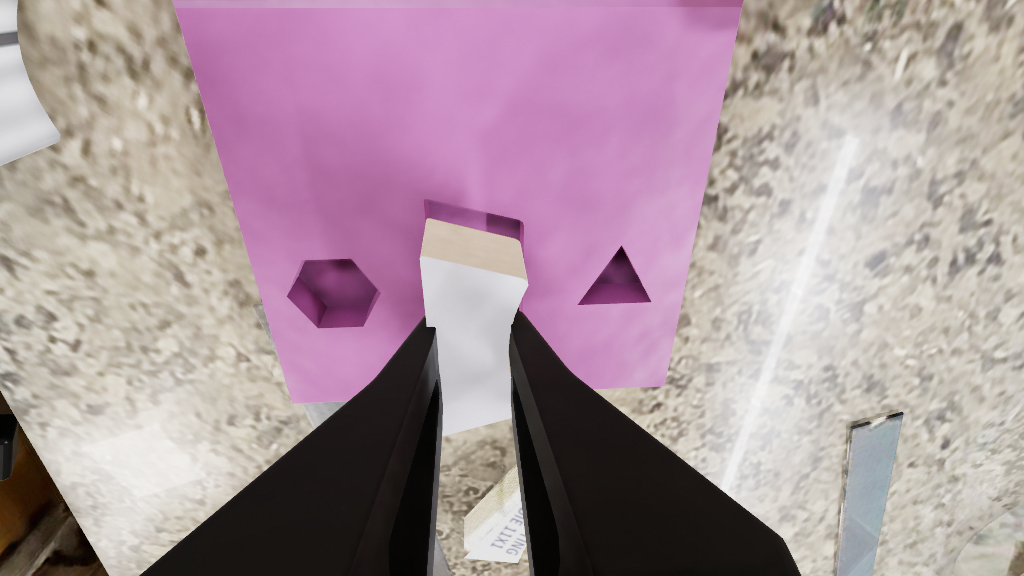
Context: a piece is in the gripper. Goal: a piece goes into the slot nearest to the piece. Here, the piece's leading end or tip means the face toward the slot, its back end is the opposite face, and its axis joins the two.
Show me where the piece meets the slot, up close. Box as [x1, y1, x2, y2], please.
[320, 110, 650, 440]
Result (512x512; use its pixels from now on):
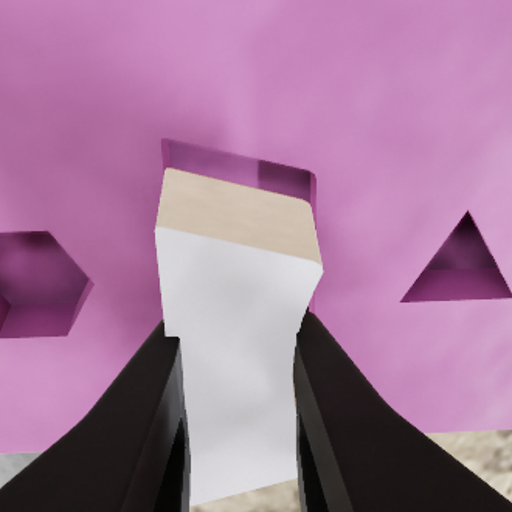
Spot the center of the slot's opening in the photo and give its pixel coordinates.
(244, 279)
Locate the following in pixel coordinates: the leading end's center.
(244, 307)
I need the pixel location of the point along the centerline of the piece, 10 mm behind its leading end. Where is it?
(245, 345)
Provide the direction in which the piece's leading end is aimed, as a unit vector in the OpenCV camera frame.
[-0.07, -0.52, 0.85]
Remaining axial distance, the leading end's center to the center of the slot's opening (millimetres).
12.2 mm
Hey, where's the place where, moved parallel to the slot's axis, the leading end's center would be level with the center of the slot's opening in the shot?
(243, 268)
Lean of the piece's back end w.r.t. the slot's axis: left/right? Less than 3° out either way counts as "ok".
ok
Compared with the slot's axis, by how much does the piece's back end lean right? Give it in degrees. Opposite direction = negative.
0
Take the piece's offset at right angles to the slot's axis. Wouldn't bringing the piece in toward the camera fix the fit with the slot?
No
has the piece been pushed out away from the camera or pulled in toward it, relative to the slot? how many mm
pulled in toward the camera, 2.1 mm
